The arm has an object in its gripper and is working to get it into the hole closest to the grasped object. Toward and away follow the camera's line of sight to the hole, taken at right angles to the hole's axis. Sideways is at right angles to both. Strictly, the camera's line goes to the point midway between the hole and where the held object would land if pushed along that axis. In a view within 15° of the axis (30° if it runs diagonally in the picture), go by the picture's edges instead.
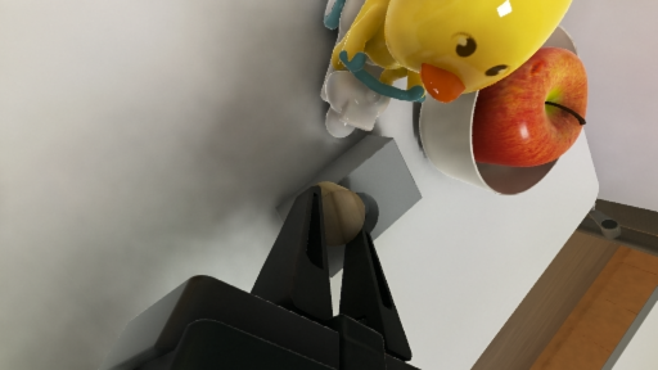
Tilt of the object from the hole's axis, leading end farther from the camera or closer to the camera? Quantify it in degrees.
0°

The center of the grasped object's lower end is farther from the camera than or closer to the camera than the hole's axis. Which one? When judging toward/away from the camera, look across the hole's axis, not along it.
closer

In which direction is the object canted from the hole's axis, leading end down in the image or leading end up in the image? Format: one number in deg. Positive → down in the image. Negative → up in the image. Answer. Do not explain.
3

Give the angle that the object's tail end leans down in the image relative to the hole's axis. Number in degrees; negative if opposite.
-3
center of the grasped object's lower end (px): (324, 206)
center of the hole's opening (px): (356, 217)
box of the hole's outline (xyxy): [332, 192, 378, 241]
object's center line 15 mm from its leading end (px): (334, 214)
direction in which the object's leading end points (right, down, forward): [-0.40, -0.20, 0.89]
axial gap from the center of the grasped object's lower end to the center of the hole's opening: 1.3 mm
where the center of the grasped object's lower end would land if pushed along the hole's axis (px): (323, 206)
